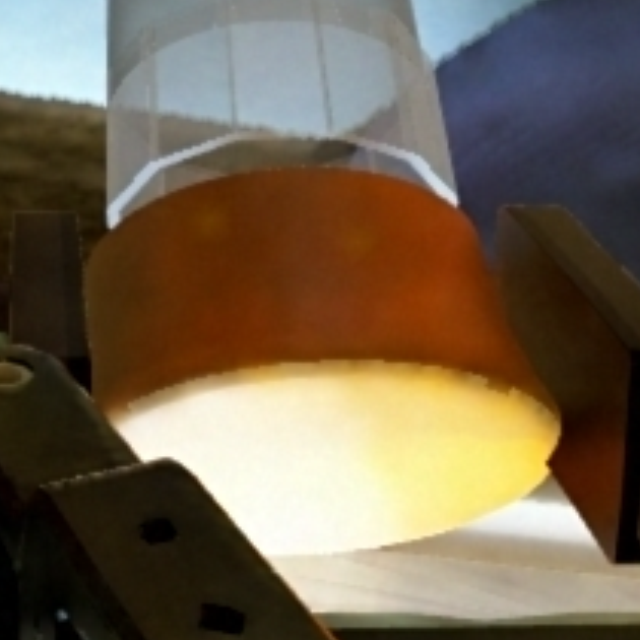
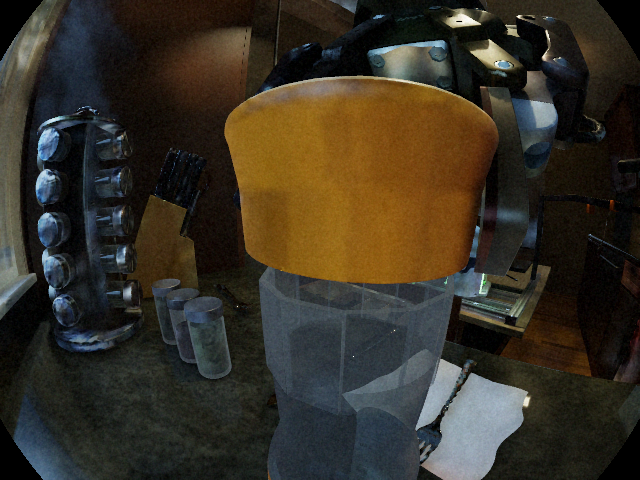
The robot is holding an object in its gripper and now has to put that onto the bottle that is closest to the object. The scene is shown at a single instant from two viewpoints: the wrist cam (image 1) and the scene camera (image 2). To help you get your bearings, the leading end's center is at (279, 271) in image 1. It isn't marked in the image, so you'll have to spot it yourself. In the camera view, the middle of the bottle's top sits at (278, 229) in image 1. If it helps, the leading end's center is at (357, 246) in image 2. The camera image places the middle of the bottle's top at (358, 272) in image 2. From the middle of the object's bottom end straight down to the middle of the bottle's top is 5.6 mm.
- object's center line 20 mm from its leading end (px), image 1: (301, 438)
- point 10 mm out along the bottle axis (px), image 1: (285, 305)
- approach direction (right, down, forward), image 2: [0.00, 0.99, 0.16]
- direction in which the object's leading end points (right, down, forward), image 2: [-0.02, 0.98, 0.20]
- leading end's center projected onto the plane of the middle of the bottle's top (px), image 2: (356, 272)
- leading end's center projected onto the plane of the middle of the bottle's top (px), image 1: (275, 229)
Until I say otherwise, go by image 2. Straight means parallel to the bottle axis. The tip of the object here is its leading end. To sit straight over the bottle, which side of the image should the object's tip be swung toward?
Right
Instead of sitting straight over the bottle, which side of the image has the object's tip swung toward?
Left
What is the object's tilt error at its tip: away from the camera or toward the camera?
The tip is off by 2° away from the camera.
